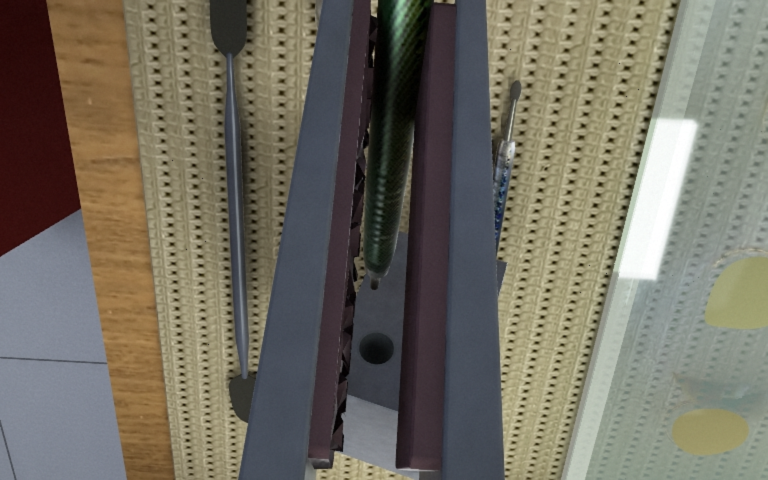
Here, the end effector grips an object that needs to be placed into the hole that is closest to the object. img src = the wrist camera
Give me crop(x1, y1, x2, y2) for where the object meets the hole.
crop(230, 120, 490, 380)
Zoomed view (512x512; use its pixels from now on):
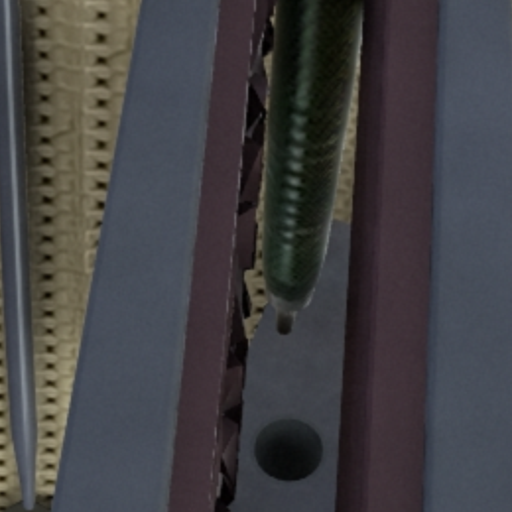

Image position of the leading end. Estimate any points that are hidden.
(284, 330)

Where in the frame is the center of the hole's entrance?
(288, 449)

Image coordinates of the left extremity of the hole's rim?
(254, 447)

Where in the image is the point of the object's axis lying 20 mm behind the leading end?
(294, 226)

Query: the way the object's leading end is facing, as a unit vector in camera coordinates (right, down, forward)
[-0.06, 0.57, 0.82]

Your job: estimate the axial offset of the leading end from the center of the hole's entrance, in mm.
25

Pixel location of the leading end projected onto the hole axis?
(296, 347)

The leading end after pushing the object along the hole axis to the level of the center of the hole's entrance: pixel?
(277, 433)

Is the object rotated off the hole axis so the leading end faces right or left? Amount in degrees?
1° left

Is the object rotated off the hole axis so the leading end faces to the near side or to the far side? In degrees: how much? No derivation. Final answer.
1° to the far side

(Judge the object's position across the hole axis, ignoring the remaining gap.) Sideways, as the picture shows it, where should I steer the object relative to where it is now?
Further right

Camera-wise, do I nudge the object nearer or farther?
nearer

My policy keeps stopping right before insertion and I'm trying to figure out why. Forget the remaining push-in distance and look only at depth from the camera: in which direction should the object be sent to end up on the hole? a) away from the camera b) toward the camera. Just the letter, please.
b

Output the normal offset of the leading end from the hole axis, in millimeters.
3
